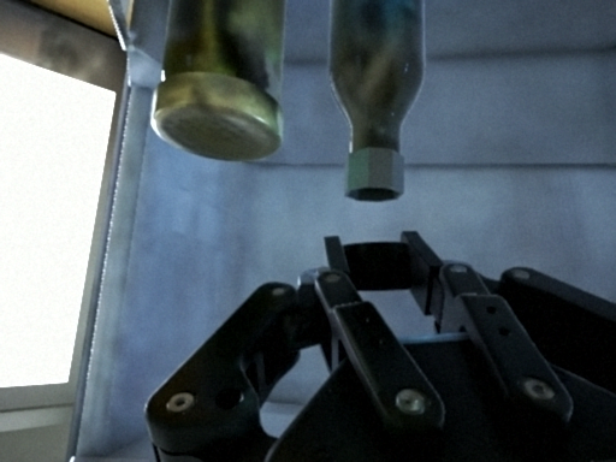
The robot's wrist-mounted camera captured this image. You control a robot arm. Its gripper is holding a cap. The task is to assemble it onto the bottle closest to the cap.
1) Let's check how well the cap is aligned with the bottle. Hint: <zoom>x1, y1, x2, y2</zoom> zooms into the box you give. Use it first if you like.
<zoom>250, 140, 430, 320</zoom>
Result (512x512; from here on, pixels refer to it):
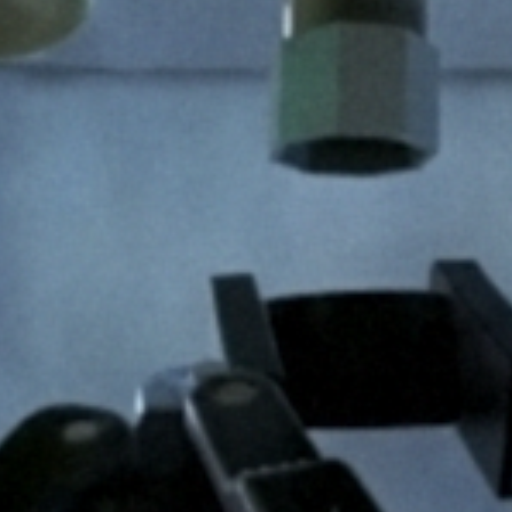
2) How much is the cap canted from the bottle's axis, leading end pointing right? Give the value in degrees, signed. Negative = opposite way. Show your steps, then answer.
Leading end at (351, 298)
20 mm back along its center line: (358, 428)
If it were straight, that would be at (350, 428)
The difference has a component of 8.9 px right
At about 6.67 px/mm, that's 8.9 / 6.67 = 1.3 mm
Its rear end leans asin(1.3 / 20) = 4° that way, so its leading end points left
So: -4
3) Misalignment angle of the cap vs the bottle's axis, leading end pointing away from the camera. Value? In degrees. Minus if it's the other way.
-3
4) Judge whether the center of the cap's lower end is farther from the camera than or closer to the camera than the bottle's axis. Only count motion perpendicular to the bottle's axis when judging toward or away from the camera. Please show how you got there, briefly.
Leading end at (351, 298), bottle at (351, 157)
Gap along the axis ≈ 20.6 mm
Pushed straight on, it lands at (353, 171)
Its miss has a component of 13.8 px farther from the camera
Scale that way ≈ 1.71 px/mm
Offset = 13.8 / 1.71 = 8.1 mm
So: farther
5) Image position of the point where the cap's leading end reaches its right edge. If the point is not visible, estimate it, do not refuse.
(454, 293)
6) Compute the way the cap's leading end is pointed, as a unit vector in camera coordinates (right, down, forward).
[-0.03, -0.99, 0.13]
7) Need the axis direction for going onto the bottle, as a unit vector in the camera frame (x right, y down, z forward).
[0.04, -0.98, 0.17]
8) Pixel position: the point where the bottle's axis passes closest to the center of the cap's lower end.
(349, 290)
